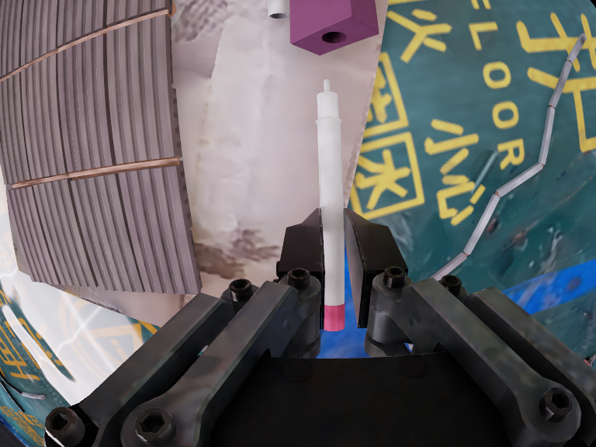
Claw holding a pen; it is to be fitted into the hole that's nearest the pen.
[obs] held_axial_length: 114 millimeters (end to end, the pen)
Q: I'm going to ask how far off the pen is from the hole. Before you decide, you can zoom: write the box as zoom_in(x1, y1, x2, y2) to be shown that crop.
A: zoom_in(210, 0, 400, 190)
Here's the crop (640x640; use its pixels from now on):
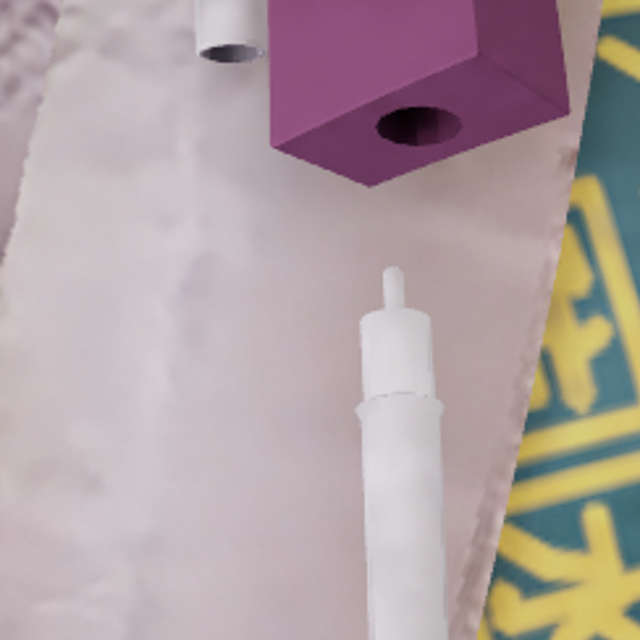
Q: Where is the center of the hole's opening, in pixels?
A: [419, 126]
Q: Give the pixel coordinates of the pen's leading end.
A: [392, 267]
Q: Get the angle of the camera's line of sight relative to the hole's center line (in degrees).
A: 61°
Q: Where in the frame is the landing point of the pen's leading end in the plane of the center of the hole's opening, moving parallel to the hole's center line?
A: [385, 118]
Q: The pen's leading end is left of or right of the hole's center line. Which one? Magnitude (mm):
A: left, 4.8 mm
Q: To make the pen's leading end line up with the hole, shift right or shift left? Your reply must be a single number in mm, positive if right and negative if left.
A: 4.8
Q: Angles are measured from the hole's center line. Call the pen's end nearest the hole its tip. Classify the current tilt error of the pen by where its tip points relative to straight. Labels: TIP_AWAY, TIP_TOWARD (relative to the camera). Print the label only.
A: TIP_AWAY
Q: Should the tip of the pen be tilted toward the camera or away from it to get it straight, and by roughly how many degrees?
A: Toward the camera, 4°
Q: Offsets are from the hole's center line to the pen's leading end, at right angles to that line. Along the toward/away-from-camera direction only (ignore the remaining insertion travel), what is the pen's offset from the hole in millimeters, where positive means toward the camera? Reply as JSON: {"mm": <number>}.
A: {"mm": 2.9}
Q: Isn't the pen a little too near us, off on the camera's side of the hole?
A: Yes
